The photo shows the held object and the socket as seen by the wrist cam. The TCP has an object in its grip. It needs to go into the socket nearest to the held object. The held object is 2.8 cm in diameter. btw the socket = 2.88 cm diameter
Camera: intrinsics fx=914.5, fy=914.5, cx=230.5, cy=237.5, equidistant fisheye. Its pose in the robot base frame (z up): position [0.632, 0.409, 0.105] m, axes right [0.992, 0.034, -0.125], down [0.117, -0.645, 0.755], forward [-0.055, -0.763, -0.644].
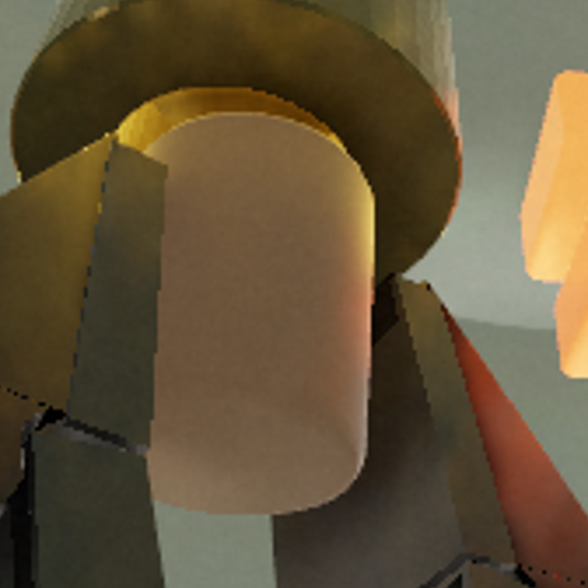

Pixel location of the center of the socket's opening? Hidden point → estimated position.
(230, 181)
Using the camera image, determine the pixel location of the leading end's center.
(251, 195)
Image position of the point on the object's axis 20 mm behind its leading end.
(230, 340)
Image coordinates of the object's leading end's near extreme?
(267, 107)
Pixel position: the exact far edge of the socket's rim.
(218, 258)
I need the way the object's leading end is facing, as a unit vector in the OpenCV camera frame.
[0.12, -0.76, 0.64]
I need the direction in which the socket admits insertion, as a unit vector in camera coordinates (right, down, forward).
[0.13, -0.75, 0.64]
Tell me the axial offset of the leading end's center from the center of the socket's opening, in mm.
2
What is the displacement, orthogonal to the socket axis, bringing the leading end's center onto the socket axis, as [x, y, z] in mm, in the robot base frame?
[-2.7, 0.1, 0.0]
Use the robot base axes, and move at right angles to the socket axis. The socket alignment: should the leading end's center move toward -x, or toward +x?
-x
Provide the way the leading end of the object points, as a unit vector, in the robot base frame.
[-0.01, 0.01, -1.00]
